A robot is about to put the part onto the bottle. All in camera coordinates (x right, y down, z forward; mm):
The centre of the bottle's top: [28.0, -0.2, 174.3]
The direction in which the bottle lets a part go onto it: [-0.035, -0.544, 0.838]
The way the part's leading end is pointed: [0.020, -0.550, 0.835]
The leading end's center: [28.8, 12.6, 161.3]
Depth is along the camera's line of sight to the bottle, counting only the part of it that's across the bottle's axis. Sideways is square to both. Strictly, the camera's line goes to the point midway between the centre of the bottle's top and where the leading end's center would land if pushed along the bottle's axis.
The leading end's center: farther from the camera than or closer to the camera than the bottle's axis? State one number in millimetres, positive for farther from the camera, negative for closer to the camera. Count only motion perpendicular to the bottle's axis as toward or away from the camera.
4

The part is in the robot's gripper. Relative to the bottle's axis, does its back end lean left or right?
left

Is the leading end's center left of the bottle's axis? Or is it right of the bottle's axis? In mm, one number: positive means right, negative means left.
-1
